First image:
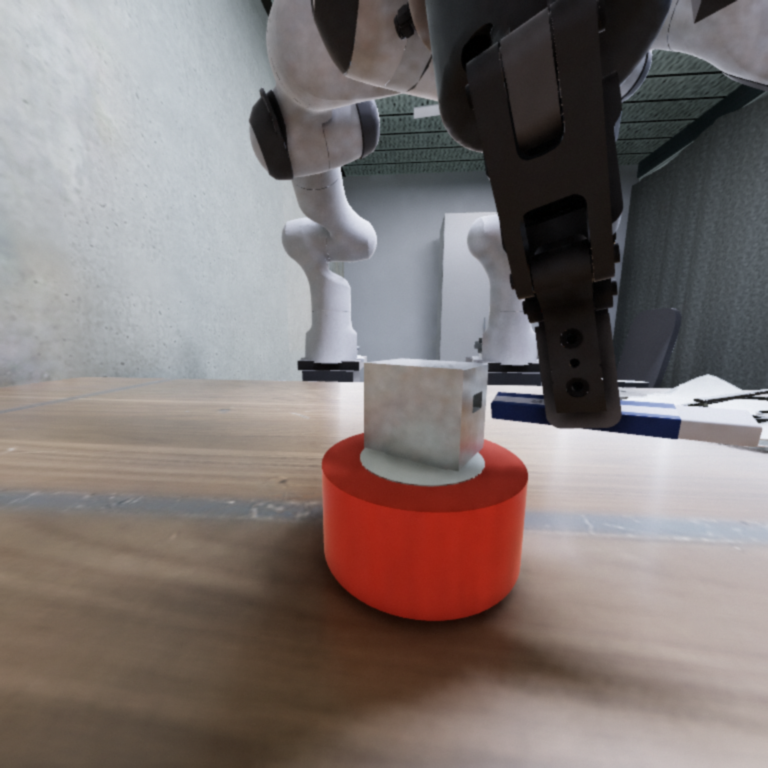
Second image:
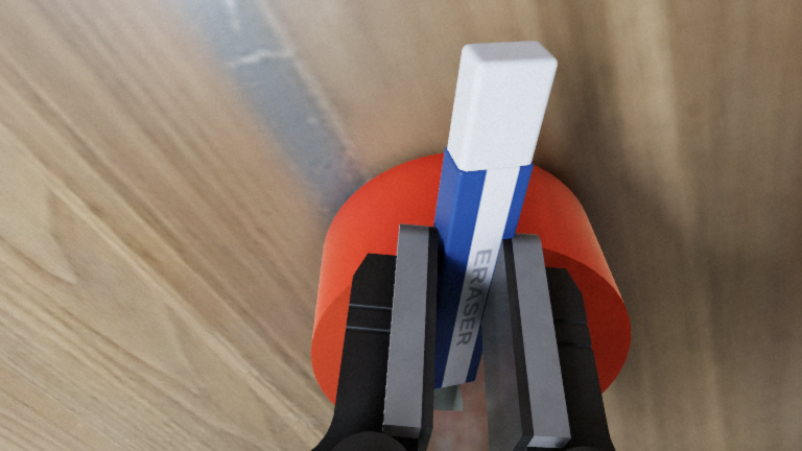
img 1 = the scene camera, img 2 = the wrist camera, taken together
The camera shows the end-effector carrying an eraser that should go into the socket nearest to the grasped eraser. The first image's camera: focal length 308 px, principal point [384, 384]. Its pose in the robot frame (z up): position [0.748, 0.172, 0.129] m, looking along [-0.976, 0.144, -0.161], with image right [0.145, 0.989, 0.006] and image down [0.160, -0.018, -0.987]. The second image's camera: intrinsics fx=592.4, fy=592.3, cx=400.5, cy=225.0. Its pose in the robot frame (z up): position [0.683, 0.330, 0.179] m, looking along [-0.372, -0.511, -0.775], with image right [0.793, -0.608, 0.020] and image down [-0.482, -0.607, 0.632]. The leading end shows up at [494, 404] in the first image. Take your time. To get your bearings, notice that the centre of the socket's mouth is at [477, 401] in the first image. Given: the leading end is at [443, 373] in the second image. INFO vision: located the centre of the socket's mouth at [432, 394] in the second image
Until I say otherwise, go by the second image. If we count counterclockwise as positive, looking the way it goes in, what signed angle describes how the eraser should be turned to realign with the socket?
-15°

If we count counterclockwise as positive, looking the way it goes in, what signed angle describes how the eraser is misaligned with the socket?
15°

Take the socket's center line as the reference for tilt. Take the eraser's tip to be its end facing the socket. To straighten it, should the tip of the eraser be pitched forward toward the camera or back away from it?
The tip should be pitched forward toward the camera.

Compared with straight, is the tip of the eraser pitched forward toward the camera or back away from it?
The tip is pitched back away from the camera.

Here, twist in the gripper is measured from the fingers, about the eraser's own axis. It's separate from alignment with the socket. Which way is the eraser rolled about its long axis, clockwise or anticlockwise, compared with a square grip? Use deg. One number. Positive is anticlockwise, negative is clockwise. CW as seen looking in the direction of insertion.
17
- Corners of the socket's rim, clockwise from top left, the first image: [473, 395], [482, 390], [481, 408], [472, 413]
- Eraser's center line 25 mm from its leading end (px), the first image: [561, 410]
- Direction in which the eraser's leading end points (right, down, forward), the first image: [-0.83, -0.06, 0.55]
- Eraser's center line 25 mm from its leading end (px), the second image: [459, 297]
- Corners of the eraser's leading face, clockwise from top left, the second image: [412, 364], [464, 354], [475, 382], [421, 392]
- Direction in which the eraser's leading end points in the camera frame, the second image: [-0.07, 0.75, 0.66]
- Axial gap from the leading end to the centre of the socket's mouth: 0.8 cm
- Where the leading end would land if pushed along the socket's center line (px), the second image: [439, 394]
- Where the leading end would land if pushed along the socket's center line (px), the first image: [476, 402]
